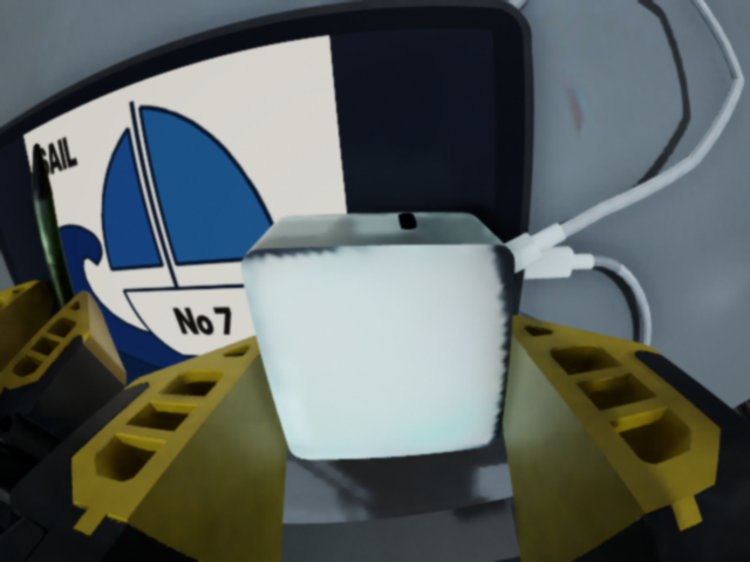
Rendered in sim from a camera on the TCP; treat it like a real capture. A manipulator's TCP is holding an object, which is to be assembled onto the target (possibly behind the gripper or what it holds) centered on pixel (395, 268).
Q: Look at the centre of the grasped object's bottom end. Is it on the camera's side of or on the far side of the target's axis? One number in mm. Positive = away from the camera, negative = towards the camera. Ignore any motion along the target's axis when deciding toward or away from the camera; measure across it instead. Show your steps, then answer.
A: Leading end at (386, 313), target at (395, 268)
Gap along the axis ≈ 25.4 mm
Pushed straight on, it lands at (387, 269)
Its miss has a component of 1.6 px away from the camera
Scale that way ≈ 2.82 px/mm
Offset = 1.6 / 2.82 = 0.6 mm
Final answer: 0.6
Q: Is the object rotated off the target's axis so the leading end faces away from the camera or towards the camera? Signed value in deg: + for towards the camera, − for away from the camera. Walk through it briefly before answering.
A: Leading end at (386, 313)
20 mm back along its center line: (389, 359)
If it were straight, that would be at (384, 364)
The difference has a component of 5.4 px towards the camera
At about 3.53 px/mm, that's 5.4 / 3.53 = 1.5 mm
Its rear end leans asin(1.5 / 20) = 4° that way, so its leading end points away from the camera
Final answer: -4
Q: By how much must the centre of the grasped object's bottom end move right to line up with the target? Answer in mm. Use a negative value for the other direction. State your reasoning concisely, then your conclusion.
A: Leading end at (386, 313), target at (395, 268)
Gap along the axis ≈ 25.4 mm
Pushed straight on, it lands at (387, 269)
Its miss has a component of 8.4 px left
Scale that way ≈ 3.15 px/mm
Offset = 8.4 / 3.15 = 2.7 mm
Final answer: 2.7
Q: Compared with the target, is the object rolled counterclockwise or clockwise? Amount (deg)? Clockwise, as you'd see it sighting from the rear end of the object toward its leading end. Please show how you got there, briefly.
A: Across its leading end, its midline runs from (288, 320) to (484, 305)
Matched to the target, that would run from (288, 321) to (484, 304)
So it's rolled about 1° clockwise
Final answer: 1° clockwise
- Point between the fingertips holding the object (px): (388, 342)
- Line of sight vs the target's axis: 26°
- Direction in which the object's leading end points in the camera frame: [-0.01, -0.40, 0.91]
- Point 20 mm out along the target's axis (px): (396, 300)
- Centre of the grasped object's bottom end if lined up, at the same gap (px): (396, 311)
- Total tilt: 5°
